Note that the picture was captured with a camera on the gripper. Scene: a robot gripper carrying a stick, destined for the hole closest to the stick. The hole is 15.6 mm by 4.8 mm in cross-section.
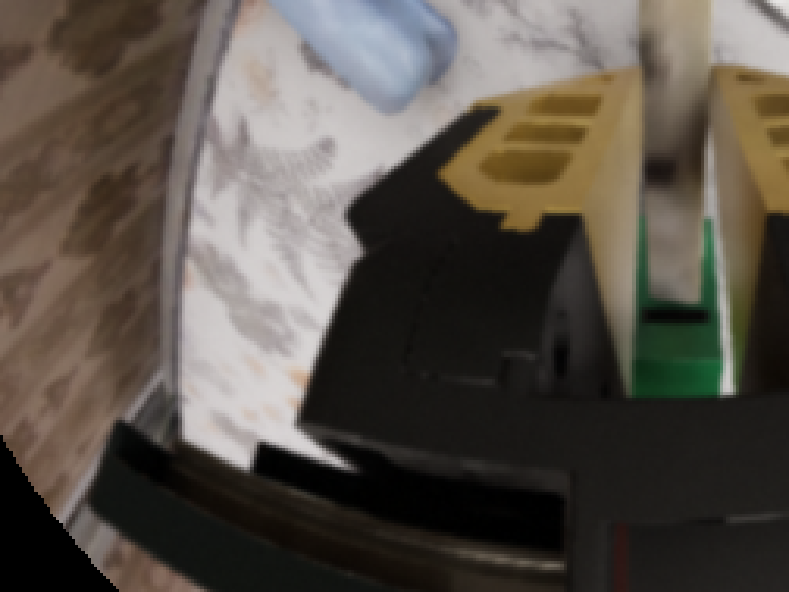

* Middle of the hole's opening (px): [674, 316]
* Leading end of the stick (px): [675, 297]
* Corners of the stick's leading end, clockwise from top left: [651, 290], [700, 296], [699, 304], [649, 298]
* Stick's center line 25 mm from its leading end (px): [674, 236]
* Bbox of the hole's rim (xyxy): [645, 309, 704, 322]
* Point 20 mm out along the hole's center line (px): [676, 261]
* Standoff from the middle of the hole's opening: 2.8 mm
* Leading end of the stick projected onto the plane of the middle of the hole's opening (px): [675, 304]
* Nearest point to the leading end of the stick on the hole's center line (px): [675, 308]

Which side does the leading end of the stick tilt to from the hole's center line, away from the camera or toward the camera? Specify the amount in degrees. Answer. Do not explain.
8° away

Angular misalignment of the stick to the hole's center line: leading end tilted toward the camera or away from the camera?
Away

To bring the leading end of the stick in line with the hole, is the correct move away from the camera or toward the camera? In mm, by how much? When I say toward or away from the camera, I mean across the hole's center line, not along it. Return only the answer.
4.4 mm toward

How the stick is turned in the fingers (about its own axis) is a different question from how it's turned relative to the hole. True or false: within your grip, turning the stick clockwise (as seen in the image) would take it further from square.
True

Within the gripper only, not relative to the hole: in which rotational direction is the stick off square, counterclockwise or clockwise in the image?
Clockwise

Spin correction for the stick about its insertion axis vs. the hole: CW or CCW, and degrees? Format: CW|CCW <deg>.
CCW 9

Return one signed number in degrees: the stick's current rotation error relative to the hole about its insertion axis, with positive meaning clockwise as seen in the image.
9
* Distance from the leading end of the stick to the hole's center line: 4.4 mm
